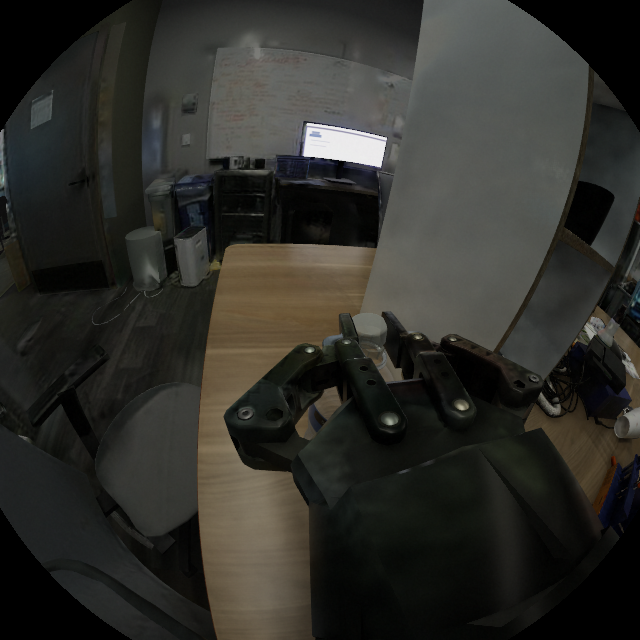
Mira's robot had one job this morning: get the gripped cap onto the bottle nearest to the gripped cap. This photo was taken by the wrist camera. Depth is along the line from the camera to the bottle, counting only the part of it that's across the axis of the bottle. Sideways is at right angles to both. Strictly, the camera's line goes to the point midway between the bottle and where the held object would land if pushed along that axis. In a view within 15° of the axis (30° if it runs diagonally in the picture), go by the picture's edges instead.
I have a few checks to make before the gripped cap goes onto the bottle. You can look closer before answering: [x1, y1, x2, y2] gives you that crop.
[320, 290, 420, 390]
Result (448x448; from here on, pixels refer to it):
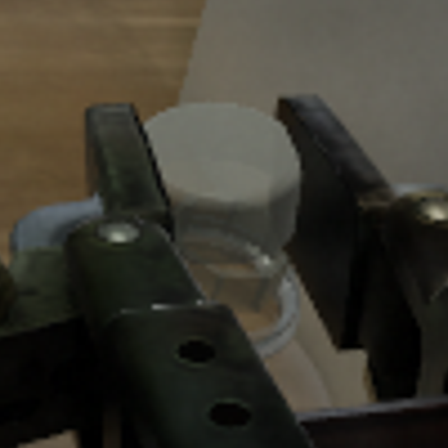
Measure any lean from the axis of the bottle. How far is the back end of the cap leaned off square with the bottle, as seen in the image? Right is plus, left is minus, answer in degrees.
-10°
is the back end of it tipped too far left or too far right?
left
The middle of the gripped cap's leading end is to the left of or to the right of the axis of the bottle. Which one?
left
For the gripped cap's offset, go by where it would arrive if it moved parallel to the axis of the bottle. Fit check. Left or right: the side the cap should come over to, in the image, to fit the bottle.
Right
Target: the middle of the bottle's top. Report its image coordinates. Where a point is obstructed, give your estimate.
(230, 233)
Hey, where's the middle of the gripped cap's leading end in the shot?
(212, 209)
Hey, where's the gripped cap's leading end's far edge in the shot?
(229, 160)
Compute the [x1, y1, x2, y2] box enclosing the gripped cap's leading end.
[126, 158, 297, 266]
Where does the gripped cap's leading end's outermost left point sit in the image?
(129, 193)
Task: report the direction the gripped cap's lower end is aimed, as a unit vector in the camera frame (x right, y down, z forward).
[0.04, 0.82, 0.57]
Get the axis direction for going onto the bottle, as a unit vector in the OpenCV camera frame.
[-0.14, 0.79, 0.60]
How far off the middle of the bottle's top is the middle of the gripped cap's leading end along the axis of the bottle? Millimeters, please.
4.0 mm
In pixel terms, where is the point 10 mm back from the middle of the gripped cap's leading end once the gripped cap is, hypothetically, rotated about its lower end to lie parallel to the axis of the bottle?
(229, 156)
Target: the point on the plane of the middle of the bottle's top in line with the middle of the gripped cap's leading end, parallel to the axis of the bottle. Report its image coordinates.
(205, 229)
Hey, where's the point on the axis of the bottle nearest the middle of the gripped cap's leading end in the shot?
(238, 213)
